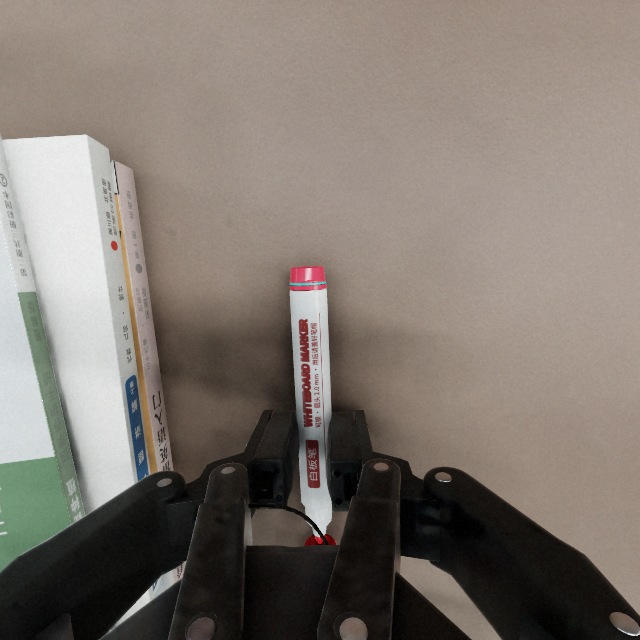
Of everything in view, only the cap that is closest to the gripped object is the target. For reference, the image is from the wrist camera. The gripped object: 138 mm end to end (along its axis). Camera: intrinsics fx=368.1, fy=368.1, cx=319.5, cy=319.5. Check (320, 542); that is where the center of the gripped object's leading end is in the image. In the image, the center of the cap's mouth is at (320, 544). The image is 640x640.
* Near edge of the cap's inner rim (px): (320, 555)
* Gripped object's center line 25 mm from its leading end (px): (317, 497)
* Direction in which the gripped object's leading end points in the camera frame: [0.04, 0.98, 0.17]
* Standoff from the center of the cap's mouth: 2.4 mm
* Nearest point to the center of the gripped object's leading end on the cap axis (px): (320, 540)
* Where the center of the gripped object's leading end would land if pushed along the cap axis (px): (320, 547)
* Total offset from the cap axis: 1.6 mm
